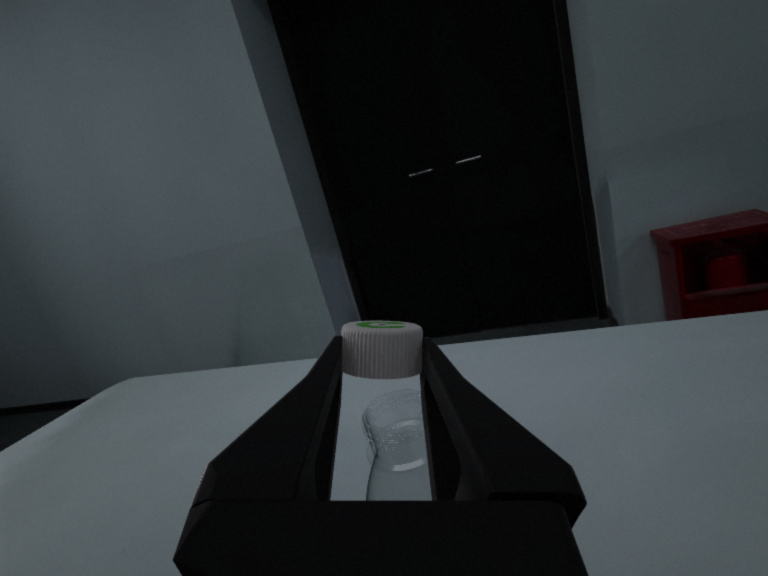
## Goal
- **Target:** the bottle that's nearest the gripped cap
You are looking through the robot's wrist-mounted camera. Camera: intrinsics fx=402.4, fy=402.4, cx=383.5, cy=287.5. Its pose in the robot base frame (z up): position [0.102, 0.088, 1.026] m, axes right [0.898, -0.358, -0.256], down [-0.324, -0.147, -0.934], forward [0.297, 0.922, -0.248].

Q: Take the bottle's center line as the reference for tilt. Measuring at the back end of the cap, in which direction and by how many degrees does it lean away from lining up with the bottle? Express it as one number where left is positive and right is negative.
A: -17°
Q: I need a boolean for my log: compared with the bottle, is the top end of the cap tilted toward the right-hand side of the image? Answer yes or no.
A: yes
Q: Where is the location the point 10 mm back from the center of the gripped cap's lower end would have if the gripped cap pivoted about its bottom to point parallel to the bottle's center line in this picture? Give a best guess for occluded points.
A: (374, 345)
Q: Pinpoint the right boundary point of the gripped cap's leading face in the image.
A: (422, 368)
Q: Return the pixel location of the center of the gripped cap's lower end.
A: (381, 368)
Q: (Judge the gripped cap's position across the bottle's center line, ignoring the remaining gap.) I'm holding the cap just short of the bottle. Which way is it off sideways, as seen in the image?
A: Left.
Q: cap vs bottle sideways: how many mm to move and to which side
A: 1.0 mm, right
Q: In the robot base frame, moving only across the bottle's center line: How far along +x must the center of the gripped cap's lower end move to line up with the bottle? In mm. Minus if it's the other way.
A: 0.9
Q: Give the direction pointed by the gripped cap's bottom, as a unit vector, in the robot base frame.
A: [-0.33, -0.11, -0.94]
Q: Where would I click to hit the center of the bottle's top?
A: (395, 407)
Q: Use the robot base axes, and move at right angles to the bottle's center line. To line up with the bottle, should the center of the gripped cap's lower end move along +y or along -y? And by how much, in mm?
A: 0.4 mm -y
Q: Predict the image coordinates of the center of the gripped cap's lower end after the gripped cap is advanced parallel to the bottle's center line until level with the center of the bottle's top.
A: (392, 408)
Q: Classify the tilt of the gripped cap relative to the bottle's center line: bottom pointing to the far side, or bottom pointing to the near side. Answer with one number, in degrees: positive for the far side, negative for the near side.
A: -11
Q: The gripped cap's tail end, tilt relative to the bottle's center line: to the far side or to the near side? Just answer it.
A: far side
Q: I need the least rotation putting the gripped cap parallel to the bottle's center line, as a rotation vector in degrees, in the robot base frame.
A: [6, -20, 0]
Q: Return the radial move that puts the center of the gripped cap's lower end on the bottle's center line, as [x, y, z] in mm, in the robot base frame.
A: [0.9, -0.4, 0.0]
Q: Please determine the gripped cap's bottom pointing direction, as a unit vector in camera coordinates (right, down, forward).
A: [-0.02, 1.00, 0.03]
